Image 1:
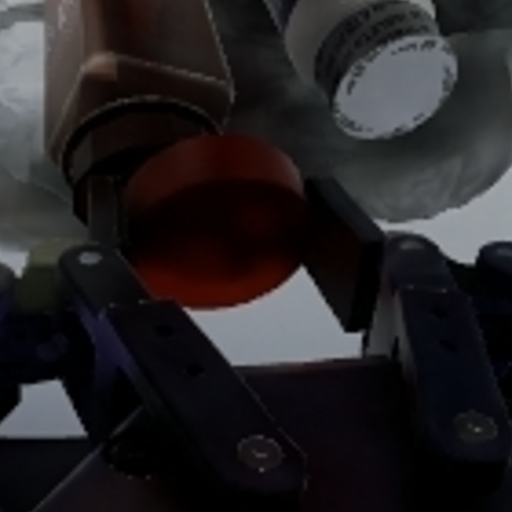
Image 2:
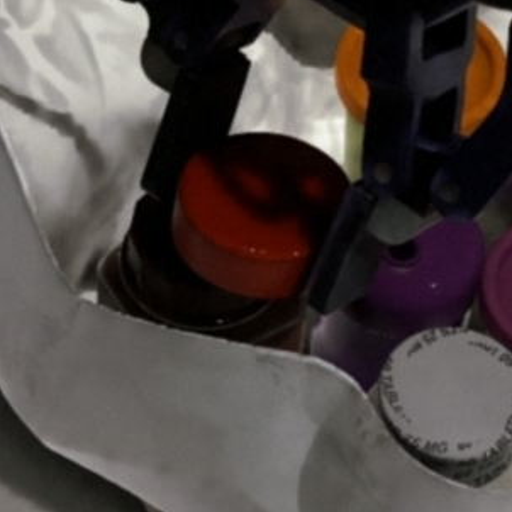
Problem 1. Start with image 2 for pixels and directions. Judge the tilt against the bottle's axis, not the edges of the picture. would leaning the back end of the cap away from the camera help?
no
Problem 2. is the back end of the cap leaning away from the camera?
yes
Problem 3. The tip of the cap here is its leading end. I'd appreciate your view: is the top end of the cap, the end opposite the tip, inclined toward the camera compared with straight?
No
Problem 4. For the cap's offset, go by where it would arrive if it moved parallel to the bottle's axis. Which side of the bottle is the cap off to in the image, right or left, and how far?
Right, 13.8 mm
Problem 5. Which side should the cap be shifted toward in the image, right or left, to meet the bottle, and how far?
Left, 13.8 mm
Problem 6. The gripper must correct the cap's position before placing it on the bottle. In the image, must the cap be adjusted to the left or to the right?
To the left
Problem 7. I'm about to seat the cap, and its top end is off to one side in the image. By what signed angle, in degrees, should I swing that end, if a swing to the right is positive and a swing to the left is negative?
-3°
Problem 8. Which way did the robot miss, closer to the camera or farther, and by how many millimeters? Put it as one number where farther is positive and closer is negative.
-5.1 mm
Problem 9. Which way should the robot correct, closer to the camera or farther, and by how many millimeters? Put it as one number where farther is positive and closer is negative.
+5.1 mm
